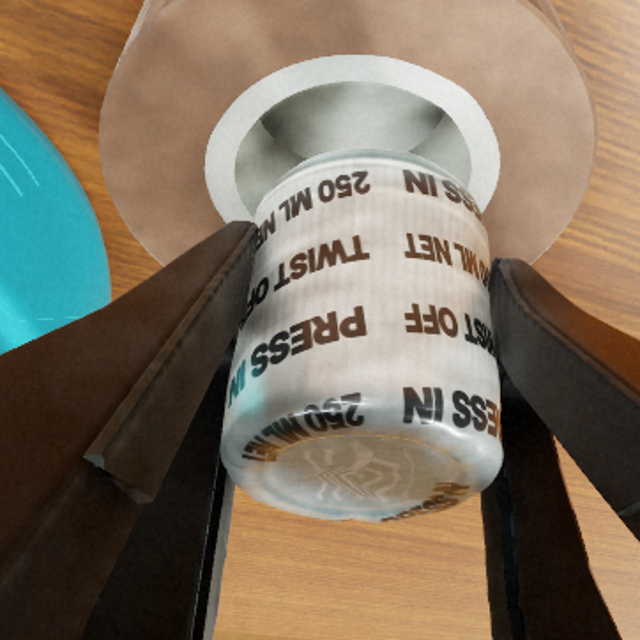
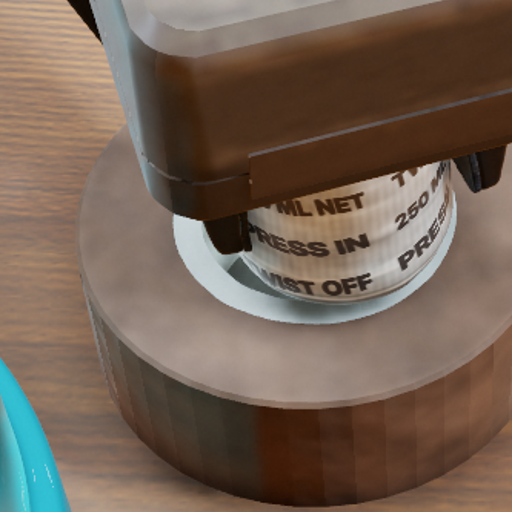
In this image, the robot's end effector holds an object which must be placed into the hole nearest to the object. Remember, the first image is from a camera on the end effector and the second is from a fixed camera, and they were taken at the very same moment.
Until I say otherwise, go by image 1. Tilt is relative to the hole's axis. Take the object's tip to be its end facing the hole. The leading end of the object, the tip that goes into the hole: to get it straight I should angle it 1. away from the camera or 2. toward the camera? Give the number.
1
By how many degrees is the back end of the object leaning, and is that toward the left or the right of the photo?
3°, toward the left.
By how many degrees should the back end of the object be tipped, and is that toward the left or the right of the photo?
3°, toward the right.
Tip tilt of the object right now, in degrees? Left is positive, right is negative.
-3°
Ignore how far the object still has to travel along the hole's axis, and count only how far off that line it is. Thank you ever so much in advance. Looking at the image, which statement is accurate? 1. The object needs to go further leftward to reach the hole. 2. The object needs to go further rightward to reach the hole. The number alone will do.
1
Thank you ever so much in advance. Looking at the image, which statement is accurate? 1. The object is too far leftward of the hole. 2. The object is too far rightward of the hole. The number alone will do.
2
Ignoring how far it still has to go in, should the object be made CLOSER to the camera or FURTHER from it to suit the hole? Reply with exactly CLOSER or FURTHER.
CLOSER
